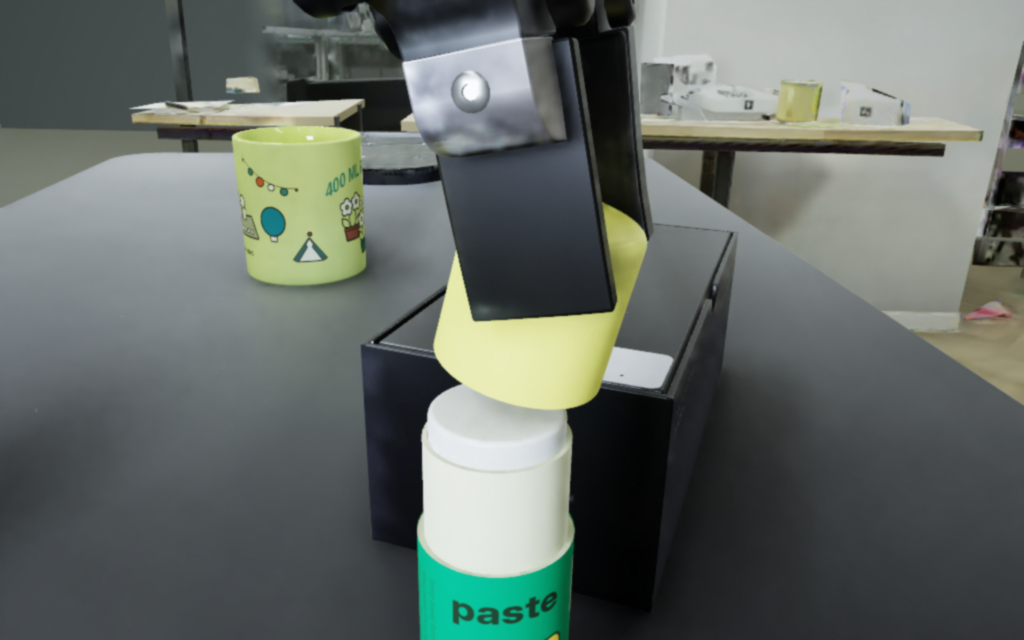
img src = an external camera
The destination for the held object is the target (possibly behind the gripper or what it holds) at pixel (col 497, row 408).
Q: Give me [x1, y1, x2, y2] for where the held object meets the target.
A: [320, 180, 660, 520]
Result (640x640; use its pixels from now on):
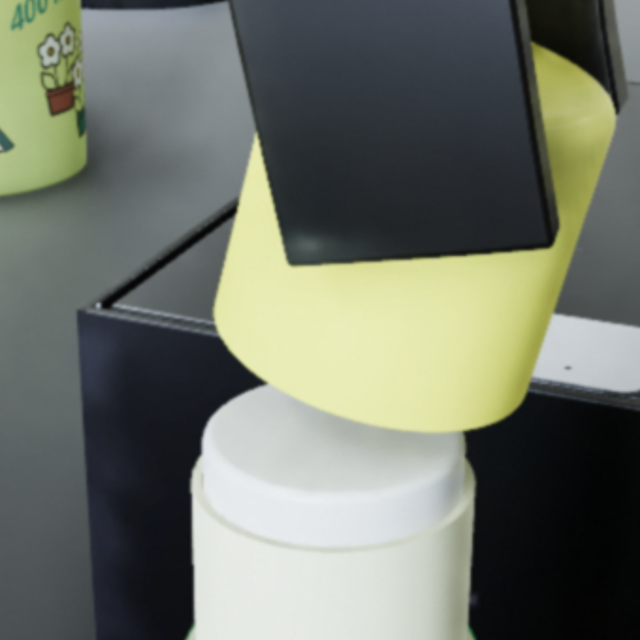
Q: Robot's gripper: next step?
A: Tilt the held object's back end 13° left and 4° away from the camera, pivoting on its lower end. Move the held object 3.4 mm left and 4.6 mm toward the camera. Then push it straight on.
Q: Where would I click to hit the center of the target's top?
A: x=334, y=429
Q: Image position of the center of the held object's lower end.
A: x=371, y=342
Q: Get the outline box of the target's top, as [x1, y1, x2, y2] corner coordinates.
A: [201, 372, 466, 497]
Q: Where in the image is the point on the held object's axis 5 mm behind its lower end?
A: x=384, y=297
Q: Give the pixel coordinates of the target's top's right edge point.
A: x=467, y=432
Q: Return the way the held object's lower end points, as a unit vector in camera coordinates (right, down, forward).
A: [-0.24, 0.88, 0.41]
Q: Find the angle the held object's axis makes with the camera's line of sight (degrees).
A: 63°
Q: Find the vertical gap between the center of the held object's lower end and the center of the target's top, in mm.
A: 7.0 mm
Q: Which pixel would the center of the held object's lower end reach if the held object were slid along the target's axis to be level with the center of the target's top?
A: x=370, y=407
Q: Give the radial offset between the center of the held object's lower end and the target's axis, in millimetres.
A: 5.8 mm
